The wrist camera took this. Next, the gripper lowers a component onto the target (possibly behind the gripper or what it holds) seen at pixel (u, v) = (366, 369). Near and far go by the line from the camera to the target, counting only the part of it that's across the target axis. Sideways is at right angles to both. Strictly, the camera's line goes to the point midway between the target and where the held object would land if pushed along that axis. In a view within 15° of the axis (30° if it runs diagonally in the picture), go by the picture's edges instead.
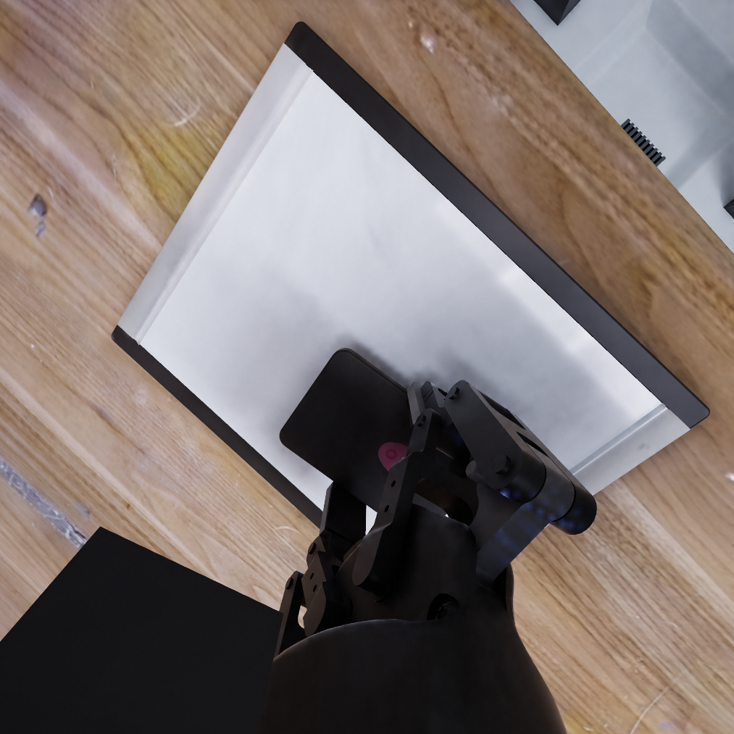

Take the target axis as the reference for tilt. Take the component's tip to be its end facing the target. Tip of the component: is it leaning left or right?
Left.
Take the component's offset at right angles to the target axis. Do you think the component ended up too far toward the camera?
No
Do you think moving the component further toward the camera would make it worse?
No
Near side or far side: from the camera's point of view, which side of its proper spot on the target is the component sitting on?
Far side
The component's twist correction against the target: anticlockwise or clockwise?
The twist correction is clockwise.
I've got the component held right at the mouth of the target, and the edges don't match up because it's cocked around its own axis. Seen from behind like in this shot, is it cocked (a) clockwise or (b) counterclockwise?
b
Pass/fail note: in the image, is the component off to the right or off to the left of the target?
Off to the right
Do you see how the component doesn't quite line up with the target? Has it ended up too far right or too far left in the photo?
It's ended up too far right.
